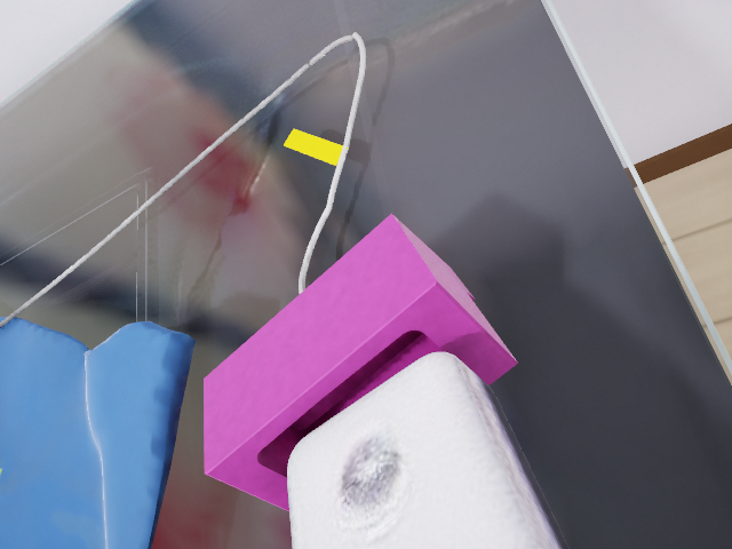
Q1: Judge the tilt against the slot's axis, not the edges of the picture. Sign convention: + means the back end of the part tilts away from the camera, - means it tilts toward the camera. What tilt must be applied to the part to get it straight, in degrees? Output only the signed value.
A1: -4
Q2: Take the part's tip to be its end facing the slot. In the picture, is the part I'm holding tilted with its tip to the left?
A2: No
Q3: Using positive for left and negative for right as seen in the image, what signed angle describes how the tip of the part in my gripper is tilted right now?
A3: -5°
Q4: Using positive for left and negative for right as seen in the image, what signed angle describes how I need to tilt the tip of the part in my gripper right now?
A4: 5°
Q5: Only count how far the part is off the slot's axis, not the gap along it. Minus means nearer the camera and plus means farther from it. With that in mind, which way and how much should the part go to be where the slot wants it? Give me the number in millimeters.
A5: +3.9 mm
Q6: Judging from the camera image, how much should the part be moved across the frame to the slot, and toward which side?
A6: 8.4 mm toward the left
